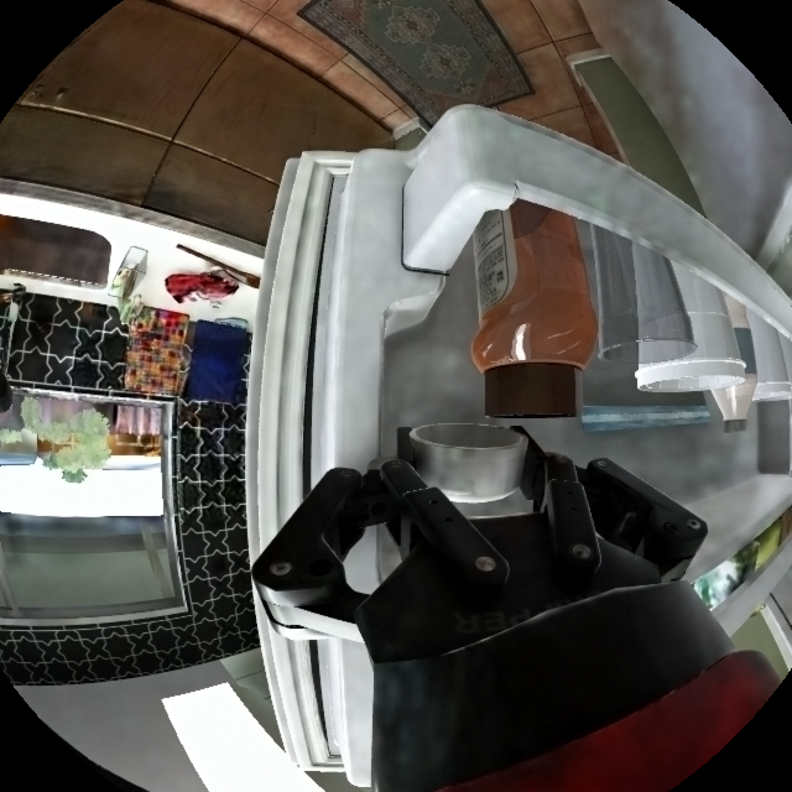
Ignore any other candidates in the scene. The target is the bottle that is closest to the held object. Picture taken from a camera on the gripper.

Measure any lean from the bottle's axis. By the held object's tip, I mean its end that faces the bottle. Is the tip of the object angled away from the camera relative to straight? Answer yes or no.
no
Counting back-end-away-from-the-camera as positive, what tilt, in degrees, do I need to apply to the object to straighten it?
-11 degrees
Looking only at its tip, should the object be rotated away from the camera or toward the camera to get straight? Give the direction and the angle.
Away from the camera, 11°
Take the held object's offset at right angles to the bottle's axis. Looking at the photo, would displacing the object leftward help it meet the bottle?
No
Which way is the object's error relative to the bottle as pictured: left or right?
Left
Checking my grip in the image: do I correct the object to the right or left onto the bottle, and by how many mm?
Right, 30 mm
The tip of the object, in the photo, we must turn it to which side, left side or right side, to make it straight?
left
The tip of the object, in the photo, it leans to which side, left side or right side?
right
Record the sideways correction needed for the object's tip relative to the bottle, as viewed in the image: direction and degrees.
Left, 3°
